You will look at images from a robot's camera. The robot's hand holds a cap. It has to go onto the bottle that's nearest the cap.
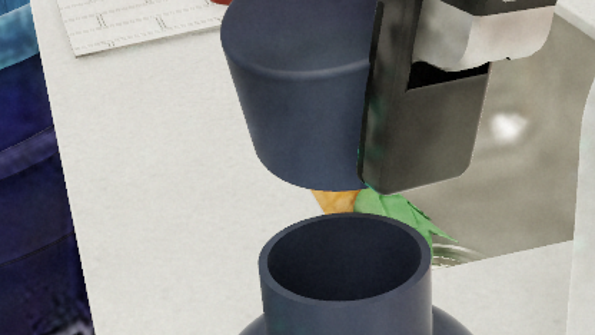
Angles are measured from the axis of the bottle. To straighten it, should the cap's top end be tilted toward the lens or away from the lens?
Away from the lens, 12 degrees.
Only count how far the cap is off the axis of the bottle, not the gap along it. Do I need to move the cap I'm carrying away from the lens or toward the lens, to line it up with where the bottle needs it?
I need to move it toward the lens.
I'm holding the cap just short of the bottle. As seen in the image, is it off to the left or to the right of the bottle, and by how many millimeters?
To the right, 4.6 mm
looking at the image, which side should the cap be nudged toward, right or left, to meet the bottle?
left
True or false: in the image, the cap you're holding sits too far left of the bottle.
False
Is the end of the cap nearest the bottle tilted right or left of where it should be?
right
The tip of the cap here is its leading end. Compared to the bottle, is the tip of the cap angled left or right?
Right.
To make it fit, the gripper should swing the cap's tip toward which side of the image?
Left
